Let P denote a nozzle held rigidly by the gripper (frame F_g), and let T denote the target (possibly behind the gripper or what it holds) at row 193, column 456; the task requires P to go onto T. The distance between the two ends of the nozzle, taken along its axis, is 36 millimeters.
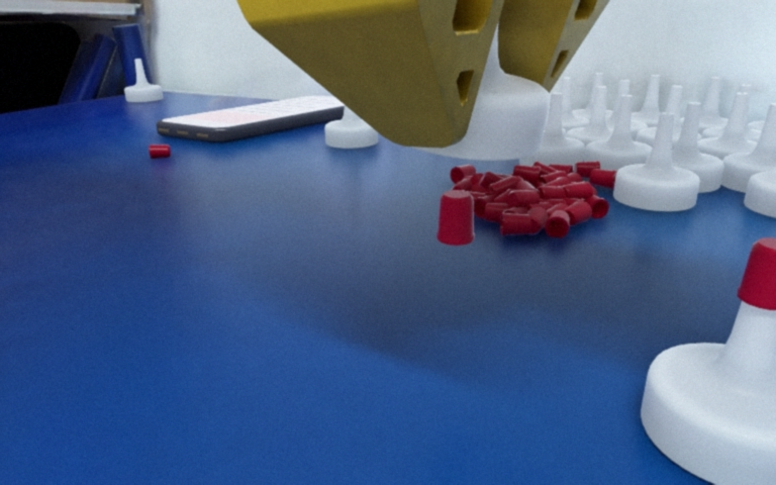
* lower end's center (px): [463, 135]
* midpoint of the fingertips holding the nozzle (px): [468, 130]
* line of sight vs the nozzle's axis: 74°
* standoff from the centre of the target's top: 13 mm
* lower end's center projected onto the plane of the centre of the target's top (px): [462, 192]

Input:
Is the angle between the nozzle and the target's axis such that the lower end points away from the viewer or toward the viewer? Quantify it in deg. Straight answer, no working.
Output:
away, 4°

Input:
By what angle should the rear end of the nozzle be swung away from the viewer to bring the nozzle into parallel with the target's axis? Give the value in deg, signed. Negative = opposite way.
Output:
4

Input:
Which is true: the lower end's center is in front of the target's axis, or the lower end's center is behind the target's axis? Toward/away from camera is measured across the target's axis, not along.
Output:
behind

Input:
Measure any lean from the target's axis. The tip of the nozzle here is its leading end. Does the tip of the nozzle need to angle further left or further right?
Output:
Further right

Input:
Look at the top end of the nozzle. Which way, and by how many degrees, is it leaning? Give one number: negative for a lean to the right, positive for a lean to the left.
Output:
-6°
